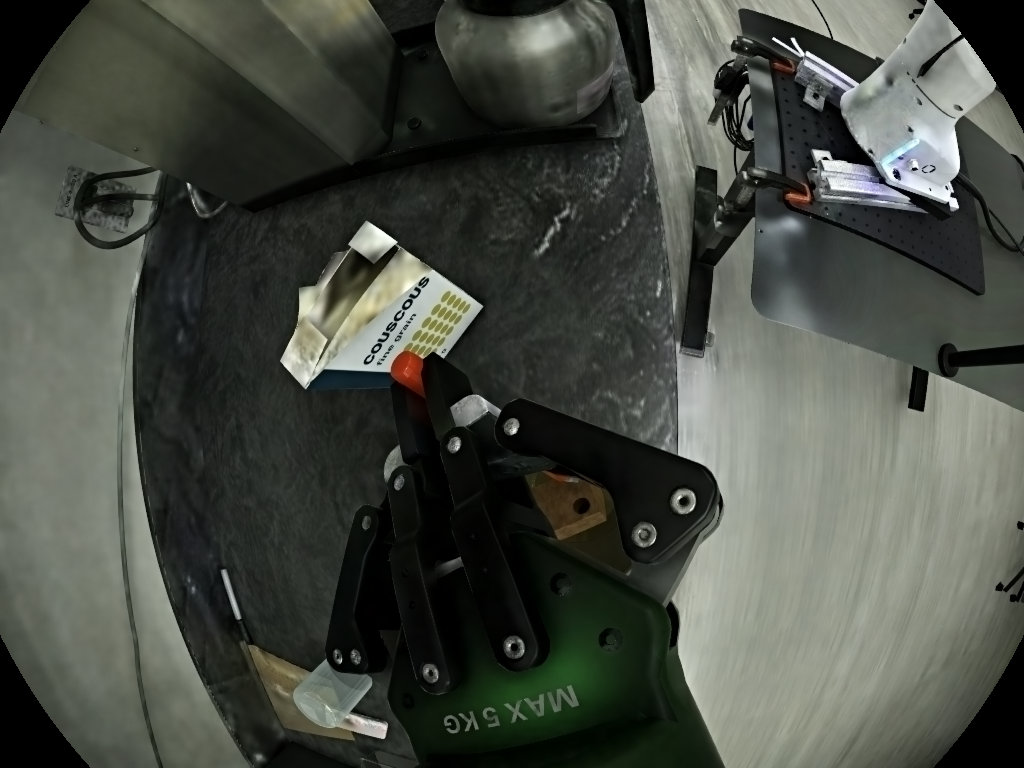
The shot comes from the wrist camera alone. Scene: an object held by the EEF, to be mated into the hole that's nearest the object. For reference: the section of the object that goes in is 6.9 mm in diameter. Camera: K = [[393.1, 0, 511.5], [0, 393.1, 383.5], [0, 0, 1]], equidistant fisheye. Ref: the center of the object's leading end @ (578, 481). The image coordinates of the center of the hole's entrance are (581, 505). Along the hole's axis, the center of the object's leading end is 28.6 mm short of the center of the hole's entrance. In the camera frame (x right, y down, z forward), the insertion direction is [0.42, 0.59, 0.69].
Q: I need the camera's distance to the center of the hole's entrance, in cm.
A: 27.5 cm

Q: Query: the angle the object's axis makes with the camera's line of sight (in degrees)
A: 30

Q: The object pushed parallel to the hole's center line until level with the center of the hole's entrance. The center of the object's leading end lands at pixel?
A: (590, 498)

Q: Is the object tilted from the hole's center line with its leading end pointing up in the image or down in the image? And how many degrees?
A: 6° up

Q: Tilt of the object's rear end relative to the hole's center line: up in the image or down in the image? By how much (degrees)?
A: 6° down

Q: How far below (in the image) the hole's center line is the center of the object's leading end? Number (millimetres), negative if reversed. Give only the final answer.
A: -4

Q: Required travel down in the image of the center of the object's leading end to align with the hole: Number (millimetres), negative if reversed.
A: 4

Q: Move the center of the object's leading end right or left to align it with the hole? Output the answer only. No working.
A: left

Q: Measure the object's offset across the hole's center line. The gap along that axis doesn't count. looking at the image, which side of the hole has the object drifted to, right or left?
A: right

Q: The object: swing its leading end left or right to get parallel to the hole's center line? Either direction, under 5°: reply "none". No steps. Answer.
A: left

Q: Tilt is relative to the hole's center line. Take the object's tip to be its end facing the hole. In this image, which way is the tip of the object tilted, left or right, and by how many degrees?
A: Right, 9 degrees
